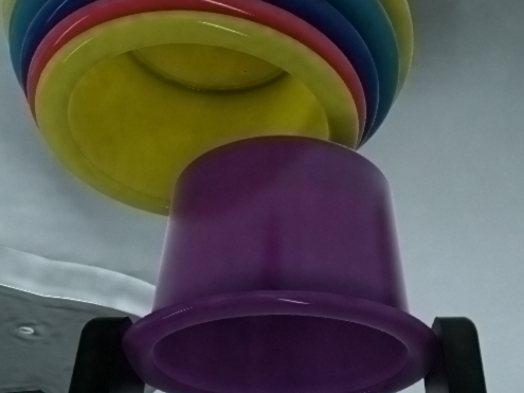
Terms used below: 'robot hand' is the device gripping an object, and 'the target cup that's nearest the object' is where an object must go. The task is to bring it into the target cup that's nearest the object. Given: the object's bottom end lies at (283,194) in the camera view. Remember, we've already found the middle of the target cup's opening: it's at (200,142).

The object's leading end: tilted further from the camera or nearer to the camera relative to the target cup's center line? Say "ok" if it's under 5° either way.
ok
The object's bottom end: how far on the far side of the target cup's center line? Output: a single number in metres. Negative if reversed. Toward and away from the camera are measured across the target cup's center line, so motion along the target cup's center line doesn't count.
0.0133
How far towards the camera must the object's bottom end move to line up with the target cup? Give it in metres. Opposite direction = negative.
0.0133
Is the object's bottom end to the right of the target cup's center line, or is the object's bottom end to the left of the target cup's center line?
Right
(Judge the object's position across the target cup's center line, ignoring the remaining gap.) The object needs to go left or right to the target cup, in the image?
Left
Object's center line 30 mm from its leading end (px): (281,322)
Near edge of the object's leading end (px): (292,129)
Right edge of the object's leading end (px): (384,199)
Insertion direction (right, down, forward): [-0.01, -0.81, 0.58]
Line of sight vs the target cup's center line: 52°
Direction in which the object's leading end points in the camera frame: [-0.01, -0.82, 0.58]
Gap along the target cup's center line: 0.0028 m
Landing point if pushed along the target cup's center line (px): (283,183)
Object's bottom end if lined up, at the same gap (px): (199,153)
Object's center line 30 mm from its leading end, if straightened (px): (282,321)
